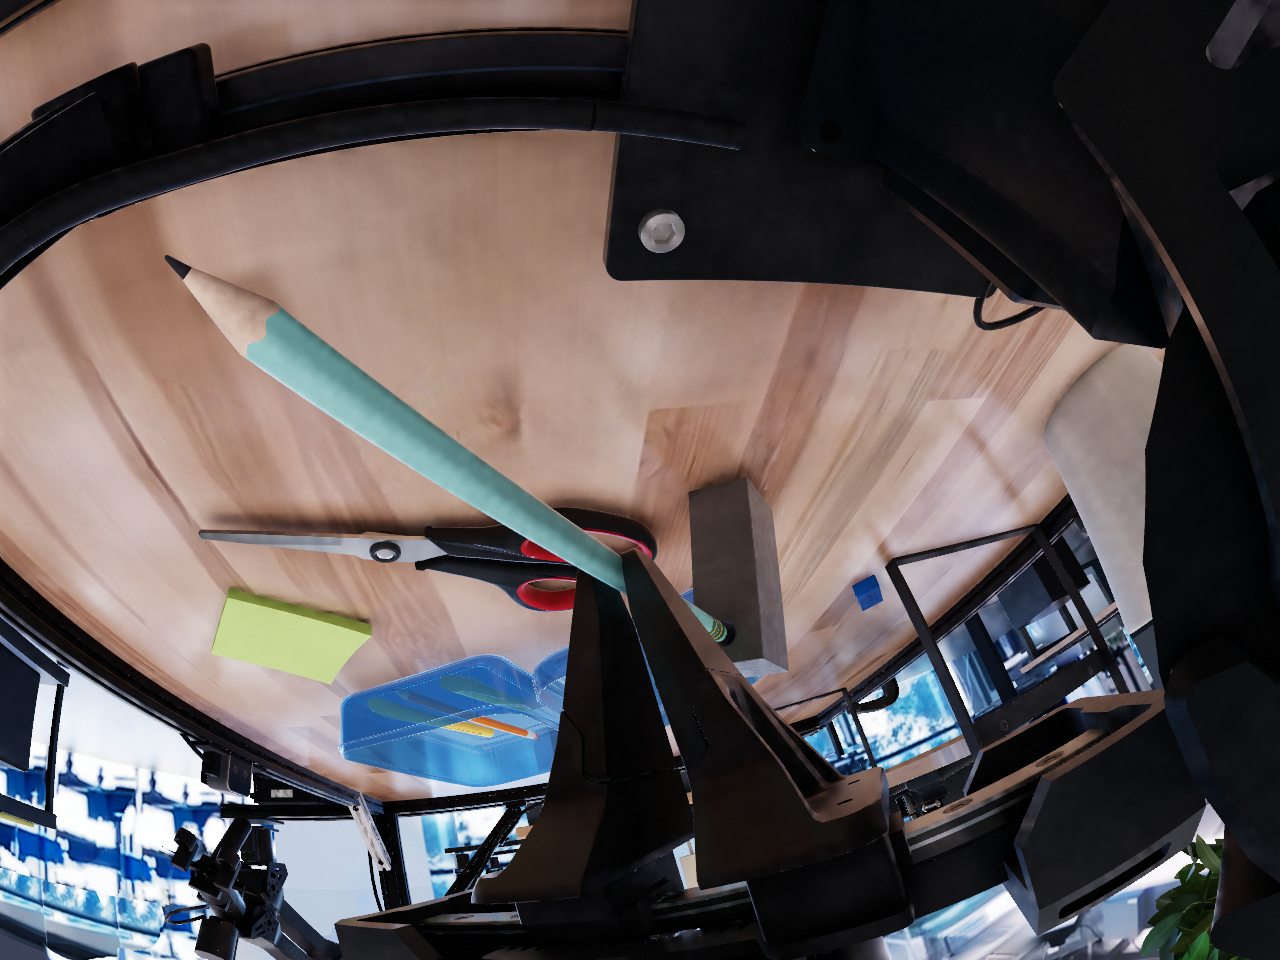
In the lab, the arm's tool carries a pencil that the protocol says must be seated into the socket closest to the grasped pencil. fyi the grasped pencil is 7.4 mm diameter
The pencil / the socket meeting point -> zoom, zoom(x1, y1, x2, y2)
zoom(670, 570, 770, 670)
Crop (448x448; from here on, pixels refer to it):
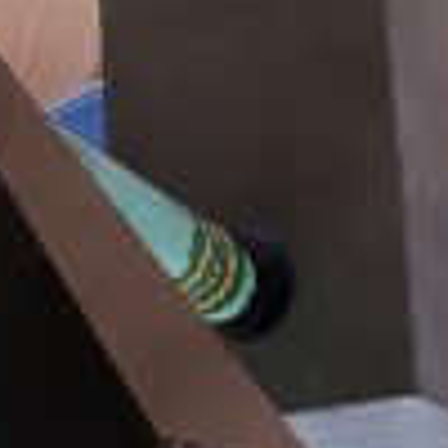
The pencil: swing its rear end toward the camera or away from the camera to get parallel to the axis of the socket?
away
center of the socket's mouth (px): (236, 285)
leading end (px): (220, 284)
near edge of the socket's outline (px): (285, 311)
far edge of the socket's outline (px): (188, 259)
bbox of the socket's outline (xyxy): [180, 226, 294, 344]
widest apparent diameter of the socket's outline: 122 px
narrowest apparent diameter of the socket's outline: 109 px
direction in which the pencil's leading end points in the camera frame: [0.41, 0.41, 0.81]
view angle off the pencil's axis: 19 deg
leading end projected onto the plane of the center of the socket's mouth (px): (228, 288)
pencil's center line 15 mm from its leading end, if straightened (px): (148, 244)
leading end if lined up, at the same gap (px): (228, 281)
